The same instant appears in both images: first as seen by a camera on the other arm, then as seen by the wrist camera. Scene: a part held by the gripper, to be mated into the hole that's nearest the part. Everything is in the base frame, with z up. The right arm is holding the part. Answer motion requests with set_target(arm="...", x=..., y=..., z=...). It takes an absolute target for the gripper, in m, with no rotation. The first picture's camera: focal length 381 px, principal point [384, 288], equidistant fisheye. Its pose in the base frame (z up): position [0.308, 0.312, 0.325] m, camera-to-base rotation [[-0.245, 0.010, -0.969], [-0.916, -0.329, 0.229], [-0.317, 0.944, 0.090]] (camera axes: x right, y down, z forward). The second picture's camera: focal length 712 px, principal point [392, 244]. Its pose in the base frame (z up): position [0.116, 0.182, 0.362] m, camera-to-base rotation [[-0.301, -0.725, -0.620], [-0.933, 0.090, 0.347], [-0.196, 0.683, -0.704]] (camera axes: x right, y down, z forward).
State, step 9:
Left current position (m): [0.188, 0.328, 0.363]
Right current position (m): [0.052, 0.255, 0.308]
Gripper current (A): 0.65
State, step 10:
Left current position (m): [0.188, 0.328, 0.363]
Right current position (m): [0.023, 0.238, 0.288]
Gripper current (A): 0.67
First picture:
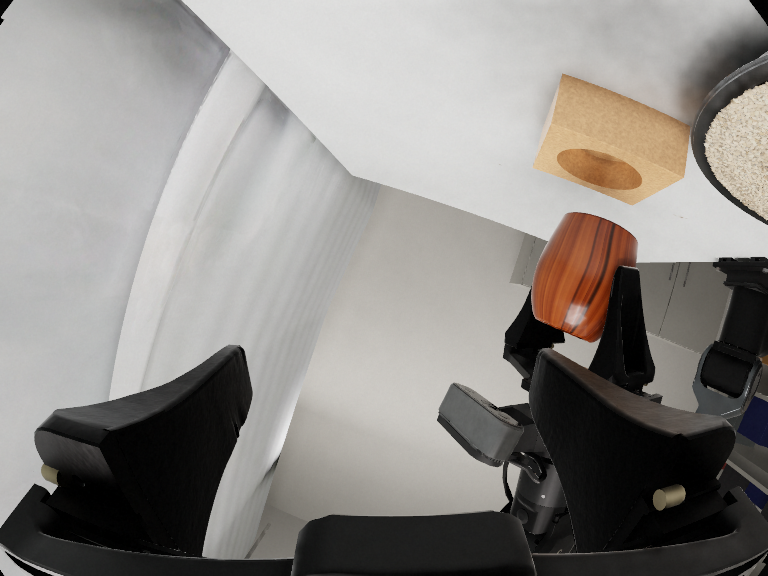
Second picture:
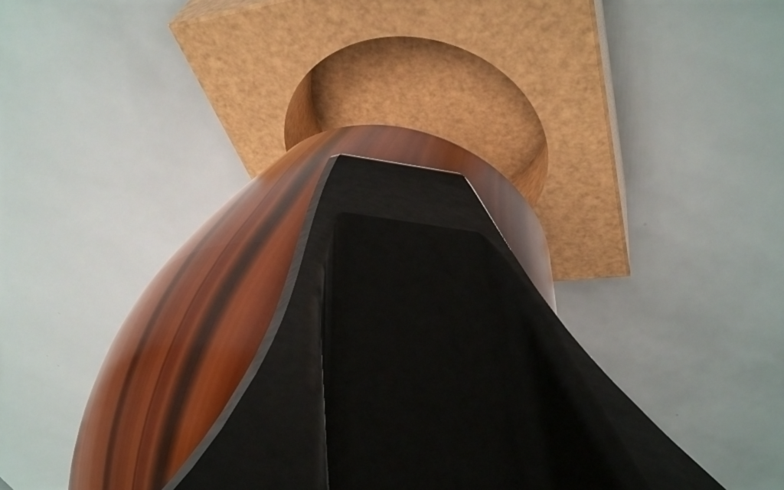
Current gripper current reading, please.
0.67 A
